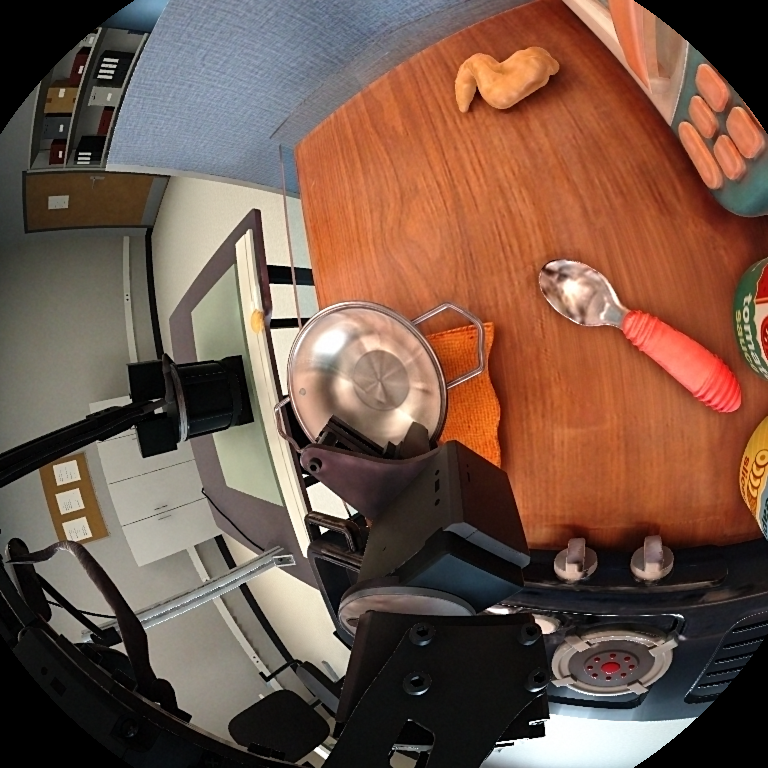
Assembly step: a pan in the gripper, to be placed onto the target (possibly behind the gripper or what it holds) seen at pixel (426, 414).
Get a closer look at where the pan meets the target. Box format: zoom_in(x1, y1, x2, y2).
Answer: zoom_in(250, 160, 630, 540)
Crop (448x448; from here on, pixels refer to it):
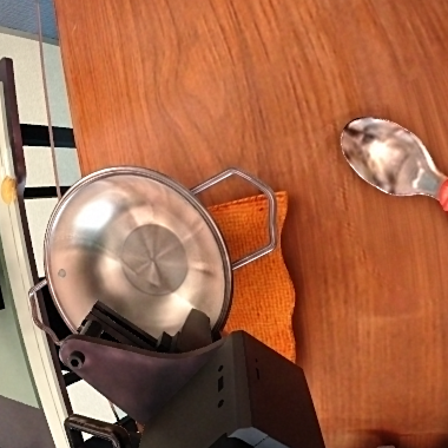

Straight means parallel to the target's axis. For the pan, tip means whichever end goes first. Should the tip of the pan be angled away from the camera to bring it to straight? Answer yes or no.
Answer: no

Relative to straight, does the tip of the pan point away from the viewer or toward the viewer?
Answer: away
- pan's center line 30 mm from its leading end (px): (125, 276)
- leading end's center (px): (154, 260)

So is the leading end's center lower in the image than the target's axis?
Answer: no

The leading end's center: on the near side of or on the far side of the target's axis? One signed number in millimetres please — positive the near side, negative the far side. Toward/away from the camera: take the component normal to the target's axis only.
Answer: -6.5

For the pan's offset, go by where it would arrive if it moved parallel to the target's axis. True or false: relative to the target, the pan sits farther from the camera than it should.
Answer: True
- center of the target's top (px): (208, 299)
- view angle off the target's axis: 34°
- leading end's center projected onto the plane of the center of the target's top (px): (182, 253)
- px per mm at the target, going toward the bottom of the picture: 1.8

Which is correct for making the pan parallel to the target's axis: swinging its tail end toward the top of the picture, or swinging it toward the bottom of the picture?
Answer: up

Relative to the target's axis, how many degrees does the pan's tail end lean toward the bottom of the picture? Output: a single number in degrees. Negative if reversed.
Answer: 9
